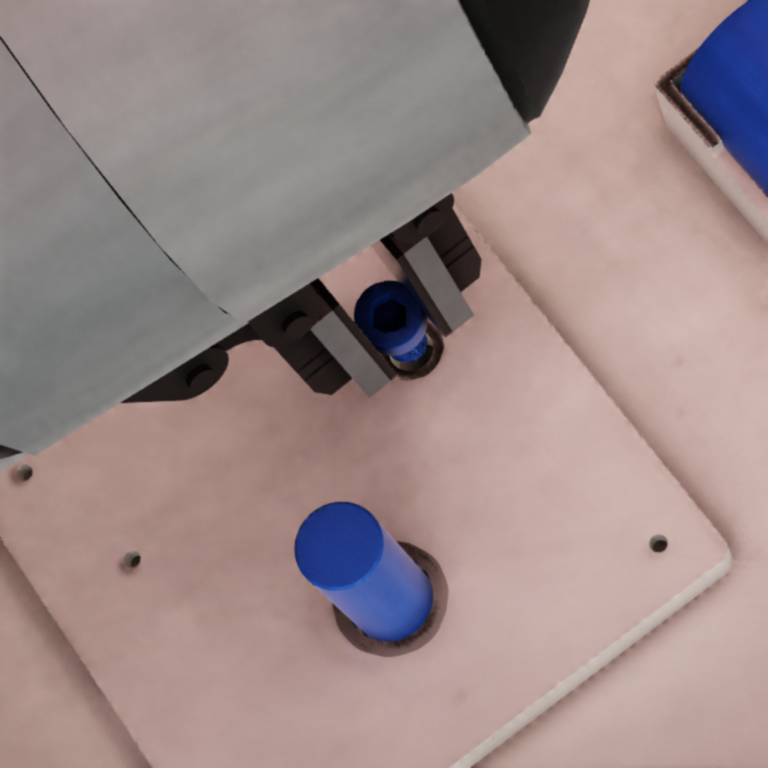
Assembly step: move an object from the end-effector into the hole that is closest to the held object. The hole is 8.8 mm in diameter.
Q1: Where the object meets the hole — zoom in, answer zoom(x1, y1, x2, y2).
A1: zoom(330, 260, 470, 400)
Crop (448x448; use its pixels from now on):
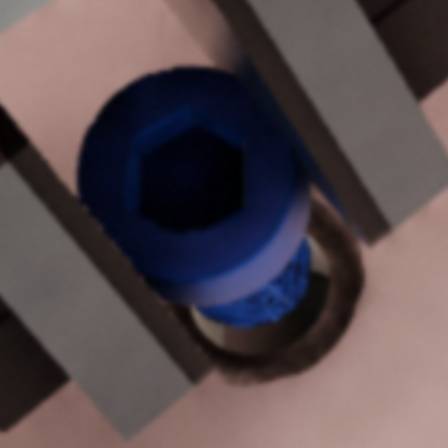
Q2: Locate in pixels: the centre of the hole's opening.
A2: (258, 285)
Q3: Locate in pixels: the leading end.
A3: (244, 263)
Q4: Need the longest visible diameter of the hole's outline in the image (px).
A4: 144 px
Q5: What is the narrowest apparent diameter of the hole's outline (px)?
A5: 134 px
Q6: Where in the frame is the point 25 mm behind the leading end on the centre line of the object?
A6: (192, 183)
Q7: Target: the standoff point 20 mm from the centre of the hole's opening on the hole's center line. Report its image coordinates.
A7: (185, 176)
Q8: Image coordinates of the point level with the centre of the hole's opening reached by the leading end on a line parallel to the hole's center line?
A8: (256, 281)
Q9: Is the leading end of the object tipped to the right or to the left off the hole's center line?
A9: Left
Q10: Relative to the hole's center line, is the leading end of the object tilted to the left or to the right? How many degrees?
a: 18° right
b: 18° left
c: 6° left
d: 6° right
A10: c
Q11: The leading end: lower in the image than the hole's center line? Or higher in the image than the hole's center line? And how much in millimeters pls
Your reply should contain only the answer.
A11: Higher, 0.3 mm
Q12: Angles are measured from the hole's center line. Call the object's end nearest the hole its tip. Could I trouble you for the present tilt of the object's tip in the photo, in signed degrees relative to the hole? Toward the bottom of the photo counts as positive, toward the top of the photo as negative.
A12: -9°
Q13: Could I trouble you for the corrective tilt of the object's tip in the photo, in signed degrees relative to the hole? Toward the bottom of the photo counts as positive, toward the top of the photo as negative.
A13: +9°
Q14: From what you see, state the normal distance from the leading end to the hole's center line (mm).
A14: 0.3 mm
